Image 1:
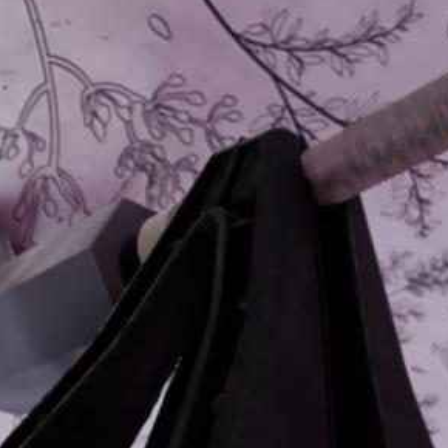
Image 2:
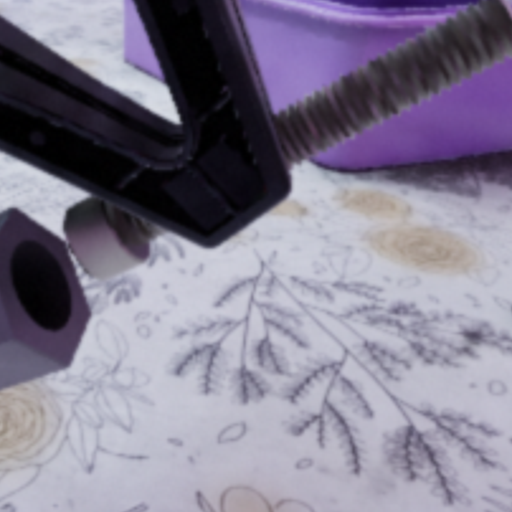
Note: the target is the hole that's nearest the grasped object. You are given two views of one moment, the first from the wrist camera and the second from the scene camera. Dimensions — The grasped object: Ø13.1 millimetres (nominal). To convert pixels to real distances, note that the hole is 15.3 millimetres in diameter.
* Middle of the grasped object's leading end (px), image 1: x=168, y=256
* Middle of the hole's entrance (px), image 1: x=154, y=273
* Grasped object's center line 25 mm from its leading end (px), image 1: x=281, y=198
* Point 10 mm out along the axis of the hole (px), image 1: x=197, y=253
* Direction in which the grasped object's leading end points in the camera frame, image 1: [-0.60, 0.34, 0.72]
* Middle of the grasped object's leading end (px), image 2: x=85, y=245
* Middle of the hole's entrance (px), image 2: x=42, y=284
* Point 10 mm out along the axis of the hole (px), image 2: x=93, y=263
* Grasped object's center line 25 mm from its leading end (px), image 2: x=227, y=170
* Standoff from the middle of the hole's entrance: 8.2 mm
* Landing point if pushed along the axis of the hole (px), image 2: x=45, y=263
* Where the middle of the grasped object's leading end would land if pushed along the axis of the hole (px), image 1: x=133, y=273

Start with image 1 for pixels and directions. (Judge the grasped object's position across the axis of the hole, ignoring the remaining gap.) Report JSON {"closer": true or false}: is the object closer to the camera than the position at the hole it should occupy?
{"closer": true}

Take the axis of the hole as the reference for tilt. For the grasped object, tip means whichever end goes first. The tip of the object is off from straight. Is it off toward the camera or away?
away

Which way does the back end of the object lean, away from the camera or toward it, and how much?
Toward the camera, 5.4 degrees.

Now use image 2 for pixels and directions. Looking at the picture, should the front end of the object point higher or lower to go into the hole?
higher

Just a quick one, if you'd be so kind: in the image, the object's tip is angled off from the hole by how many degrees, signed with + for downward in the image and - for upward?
+4.1°

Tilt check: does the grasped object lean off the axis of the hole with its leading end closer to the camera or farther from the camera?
Closer

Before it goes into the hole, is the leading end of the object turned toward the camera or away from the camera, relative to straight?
toward

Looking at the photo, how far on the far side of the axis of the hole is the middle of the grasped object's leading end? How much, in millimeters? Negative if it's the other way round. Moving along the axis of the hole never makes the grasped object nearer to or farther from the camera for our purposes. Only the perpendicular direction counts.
+3.6

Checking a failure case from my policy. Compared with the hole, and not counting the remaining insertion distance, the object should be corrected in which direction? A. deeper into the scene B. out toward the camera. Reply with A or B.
B
